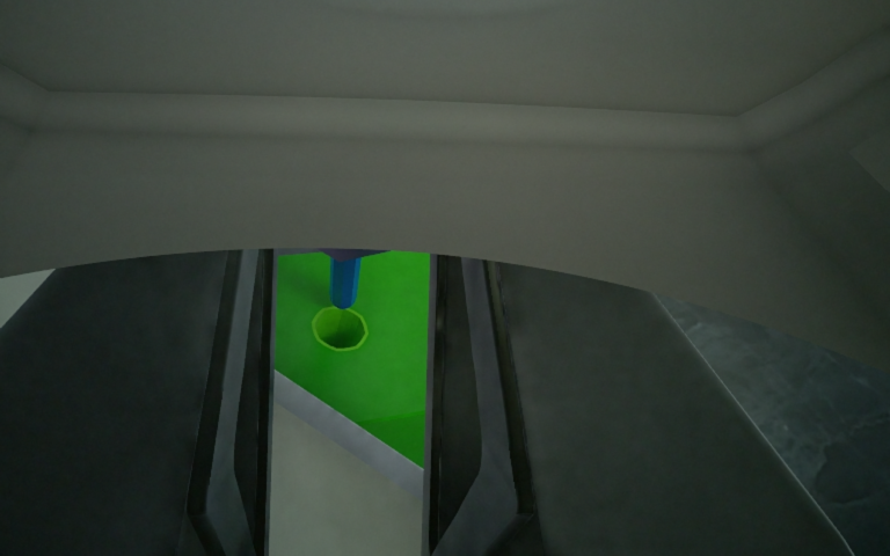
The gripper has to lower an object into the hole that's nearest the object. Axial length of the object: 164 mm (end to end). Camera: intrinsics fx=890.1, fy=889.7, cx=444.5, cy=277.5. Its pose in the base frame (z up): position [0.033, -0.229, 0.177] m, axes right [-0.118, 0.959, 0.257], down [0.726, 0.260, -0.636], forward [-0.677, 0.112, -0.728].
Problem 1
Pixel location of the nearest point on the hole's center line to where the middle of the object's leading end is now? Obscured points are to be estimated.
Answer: (343, 315)
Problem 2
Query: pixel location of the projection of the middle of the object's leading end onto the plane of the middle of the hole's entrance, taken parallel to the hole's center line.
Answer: (339, 312)
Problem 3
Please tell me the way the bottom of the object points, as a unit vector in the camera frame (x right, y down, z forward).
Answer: [-0.13, 0.33, 0.94]
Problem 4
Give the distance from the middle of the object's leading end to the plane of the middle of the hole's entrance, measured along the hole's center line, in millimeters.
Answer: 4.0
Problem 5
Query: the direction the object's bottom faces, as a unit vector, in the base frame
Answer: [-0.38, 0.06, -0.92]
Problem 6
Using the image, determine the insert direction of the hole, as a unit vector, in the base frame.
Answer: [0.00, 0.00, -1.00]
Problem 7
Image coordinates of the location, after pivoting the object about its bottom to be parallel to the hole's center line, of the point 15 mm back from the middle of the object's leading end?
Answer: (356, 249)
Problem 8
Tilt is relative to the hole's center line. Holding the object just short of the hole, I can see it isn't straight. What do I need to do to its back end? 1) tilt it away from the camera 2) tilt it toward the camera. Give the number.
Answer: 1
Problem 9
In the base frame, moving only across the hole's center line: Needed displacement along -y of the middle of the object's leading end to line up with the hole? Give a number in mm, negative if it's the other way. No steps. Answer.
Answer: -0.9
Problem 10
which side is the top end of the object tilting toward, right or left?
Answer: left
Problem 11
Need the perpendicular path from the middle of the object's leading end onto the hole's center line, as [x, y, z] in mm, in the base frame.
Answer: [3.7, 0.9, 0.0]
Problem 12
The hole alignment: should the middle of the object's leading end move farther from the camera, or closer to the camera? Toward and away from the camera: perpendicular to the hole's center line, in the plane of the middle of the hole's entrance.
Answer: Closer
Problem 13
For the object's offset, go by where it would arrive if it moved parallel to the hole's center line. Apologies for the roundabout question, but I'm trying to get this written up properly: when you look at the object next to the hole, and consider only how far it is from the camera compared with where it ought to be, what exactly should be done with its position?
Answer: Move it closer to the camera
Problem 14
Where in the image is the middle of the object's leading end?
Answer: (342, 300)
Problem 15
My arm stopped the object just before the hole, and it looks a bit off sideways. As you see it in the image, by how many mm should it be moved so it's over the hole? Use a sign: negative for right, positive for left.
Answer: -1.0 mm
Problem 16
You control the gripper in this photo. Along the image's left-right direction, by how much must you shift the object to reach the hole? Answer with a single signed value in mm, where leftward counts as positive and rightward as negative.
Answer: -1.0 mm
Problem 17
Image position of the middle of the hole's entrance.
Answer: (340, 328)
